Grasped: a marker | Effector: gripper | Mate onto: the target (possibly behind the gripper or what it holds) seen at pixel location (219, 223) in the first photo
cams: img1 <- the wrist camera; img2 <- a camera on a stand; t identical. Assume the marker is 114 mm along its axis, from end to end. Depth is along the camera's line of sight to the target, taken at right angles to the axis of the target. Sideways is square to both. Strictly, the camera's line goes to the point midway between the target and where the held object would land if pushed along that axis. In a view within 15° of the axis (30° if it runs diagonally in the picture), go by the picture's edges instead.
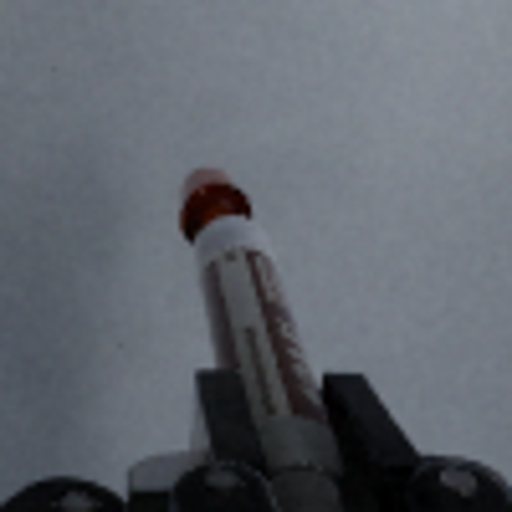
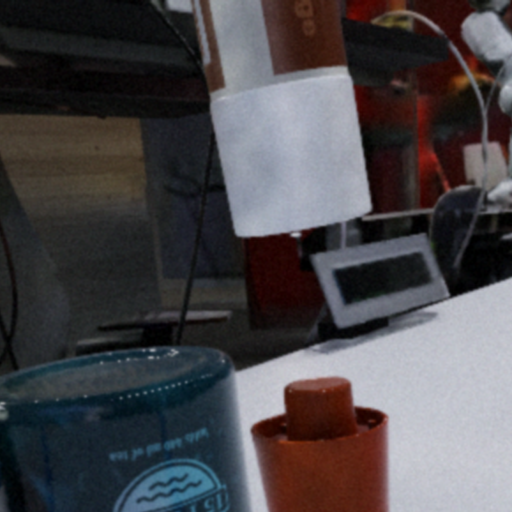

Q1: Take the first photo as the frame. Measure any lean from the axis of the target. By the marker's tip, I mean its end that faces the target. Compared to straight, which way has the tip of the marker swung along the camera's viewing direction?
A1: Toward the camera

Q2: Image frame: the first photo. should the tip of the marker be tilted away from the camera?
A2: yes

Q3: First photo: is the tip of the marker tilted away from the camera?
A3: no

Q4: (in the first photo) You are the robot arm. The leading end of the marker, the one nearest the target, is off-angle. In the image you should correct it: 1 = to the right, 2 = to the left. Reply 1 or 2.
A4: 2
